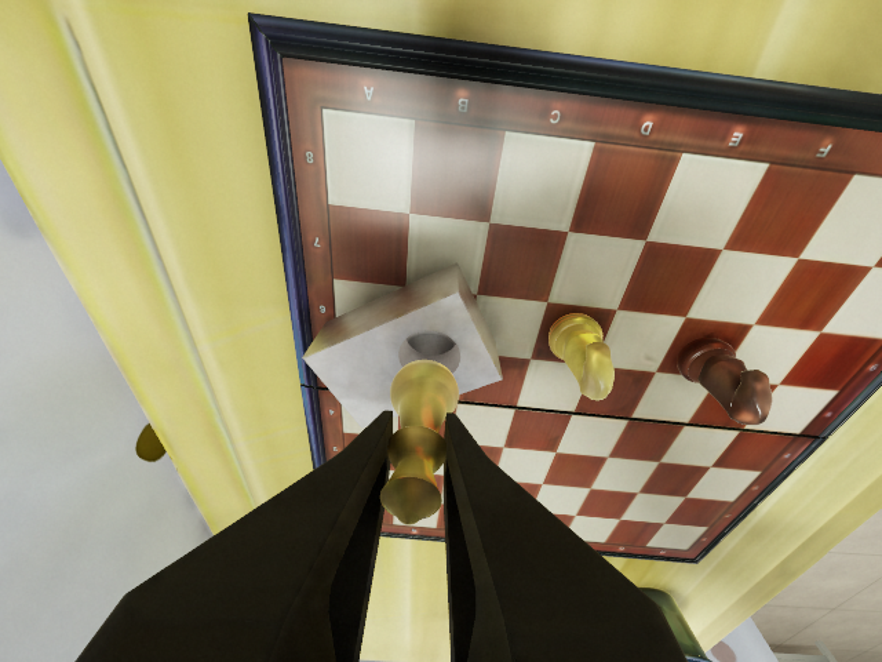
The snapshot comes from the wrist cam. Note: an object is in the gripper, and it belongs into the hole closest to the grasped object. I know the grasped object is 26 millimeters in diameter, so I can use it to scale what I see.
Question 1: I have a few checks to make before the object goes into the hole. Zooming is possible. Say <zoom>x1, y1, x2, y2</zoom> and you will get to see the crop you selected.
<zoom>270, 240, 600, 570</zoom>
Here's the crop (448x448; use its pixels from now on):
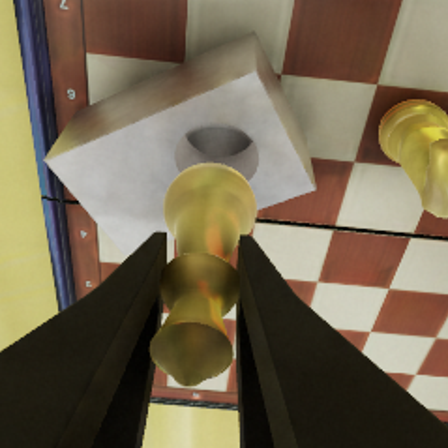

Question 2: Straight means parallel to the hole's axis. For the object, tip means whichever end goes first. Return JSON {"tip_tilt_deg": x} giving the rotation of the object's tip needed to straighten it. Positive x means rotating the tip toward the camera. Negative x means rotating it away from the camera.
{"tip_tilt_deg": 6}

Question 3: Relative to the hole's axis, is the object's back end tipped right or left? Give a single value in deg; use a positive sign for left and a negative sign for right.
+1

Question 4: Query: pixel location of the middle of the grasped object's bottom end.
(211, 198)

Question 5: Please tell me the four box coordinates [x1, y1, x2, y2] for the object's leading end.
[168, 161, 253, 232]

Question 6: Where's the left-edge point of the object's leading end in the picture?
(168, 194)

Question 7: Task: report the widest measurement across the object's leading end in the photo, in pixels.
86

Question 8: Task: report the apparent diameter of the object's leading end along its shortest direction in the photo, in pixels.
71

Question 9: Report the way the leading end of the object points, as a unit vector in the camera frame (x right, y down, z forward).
[0.03, -0.42, 0.91]

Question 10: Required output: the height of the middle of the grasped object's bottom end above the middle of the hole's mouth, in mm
17.2

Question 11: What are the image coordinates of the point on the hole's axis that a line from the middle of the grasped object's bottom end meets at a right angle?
(213, 194)

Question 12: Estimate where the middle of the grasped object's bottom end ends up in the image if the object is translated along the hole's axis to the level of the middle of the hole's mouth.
(215, 163)

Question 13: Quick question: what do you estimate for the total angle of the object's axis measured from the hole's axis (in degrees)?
6
